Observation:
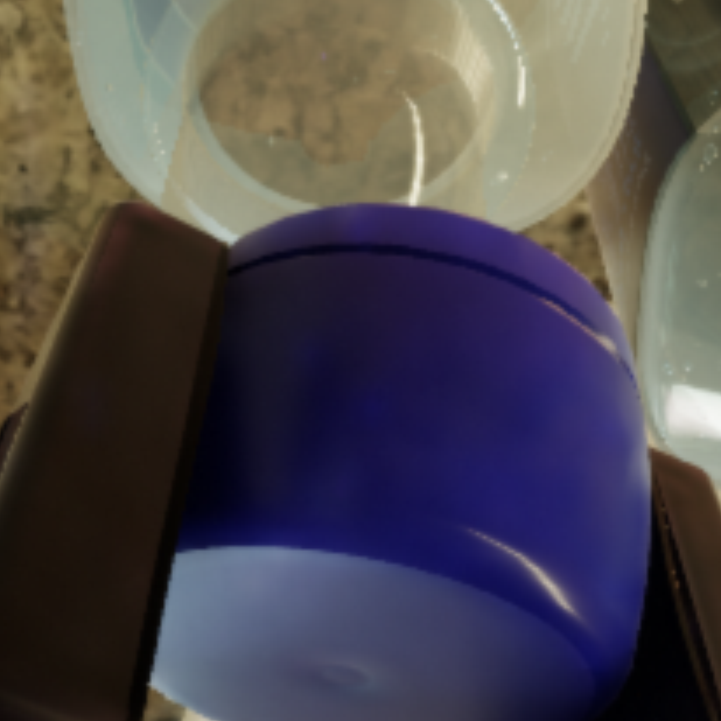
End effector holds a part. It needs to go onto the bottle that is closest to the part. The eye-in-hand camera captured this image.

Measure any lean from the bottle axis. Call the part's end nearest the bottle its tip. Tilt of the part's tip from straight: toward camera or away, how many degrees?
Toward, 12°

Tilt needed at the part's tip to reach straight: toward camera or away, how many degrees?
Away, 12°

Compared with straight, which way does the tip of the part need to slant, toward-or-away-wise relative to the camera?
Away from the camera

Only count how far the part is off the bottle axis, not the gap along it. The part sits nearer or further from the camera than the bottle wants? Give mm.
Further, 3.0 mm.

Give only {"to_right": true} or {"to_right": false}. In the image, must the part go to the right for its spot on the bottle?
{"to_right": false}

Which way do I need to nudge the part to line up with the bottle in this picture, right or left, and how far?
Left, 6.2 mm

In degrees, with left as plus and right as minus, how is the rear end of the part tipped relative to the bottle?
+7°
